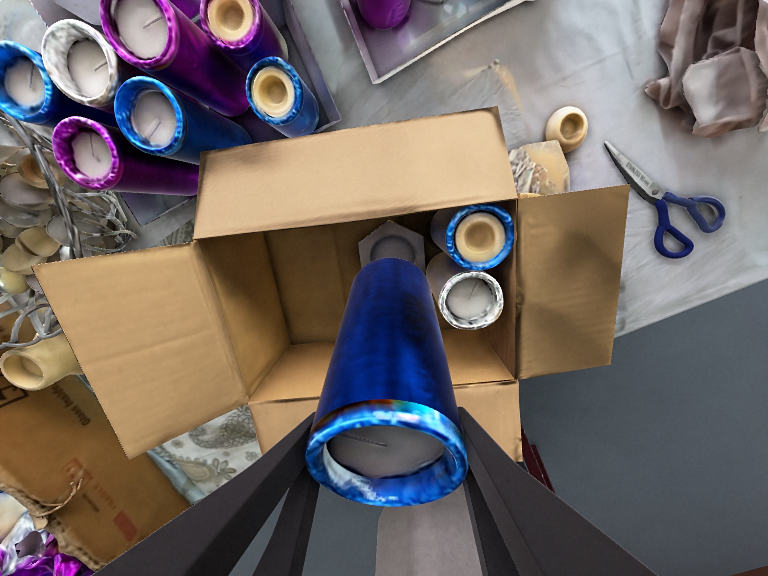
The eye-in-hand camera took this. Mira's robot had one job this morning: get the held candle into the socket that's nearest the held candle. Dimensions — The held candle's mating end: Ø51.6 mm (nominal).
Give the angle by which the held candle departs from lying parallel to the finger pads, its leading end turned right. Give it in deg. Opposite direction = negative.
0
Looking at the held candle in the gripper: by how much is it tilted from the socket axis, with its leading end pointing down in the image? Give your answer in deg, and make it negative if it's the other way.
-13
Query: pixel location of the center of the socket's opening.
(392, 258)
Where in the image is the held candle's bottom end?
(390, 292)
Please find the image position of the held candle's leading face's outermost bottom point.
(390, 324)
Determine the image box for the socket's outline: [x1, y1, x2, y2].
[368, 234, 416, 281]
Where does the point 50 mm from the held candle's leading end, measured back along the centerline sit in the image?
(389, 343)
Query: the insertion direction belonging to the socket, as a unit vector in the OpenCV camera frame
[0.04, -0.28, 0.96]
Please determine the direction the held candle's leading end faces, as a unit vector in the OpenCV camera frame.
[0.03, -0.49, 0.87]
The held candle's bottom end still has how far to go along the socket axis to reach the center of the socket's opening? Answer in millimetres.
Can't tell exactly from nearly end-on: roughly 119 to 151 mm. A side view would settle it.
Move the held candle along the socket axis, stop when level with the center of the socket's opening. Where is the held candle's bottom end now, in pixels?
(392, 257)
